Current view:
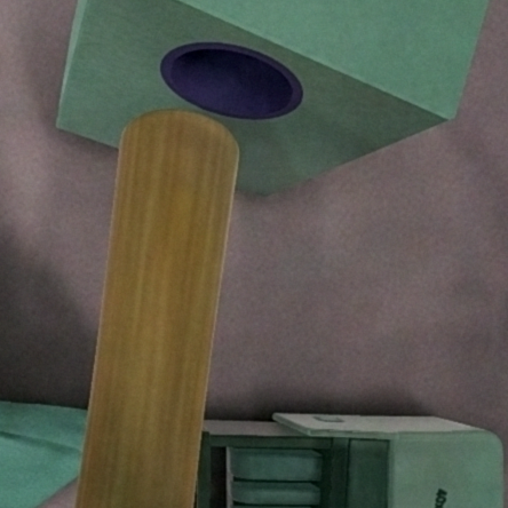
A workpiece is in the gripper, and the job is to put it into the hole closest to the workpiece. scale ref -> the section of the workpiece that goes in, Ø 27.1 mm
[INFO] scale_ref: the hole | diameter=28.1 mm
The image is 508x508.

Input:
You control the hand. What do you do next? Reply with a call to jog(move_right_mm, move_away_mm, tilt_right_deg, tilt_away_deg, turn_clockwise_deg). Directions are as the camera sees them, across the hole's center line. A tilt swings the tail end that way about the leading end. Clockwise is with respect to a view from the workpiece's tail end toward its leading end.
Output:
jog(8.4, 0.6, -5, 11, 0)
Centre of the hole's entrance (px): (230, 85)
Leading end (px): (180, 142)
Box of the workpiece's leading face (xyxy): [122, 104, 239, 173]
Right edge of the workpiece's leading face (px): (238, 151)
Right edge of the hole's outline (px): (290, 100)
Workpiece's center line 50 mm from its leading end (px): (152, 359)
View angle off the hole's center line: 66.1°
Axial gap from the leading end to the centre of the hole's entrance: 14.2 mm
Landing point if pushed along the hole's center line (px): (194, 75)
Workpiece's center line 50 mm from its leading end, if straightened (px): (135, 358)
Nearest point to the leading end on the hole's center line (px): (216, 152)
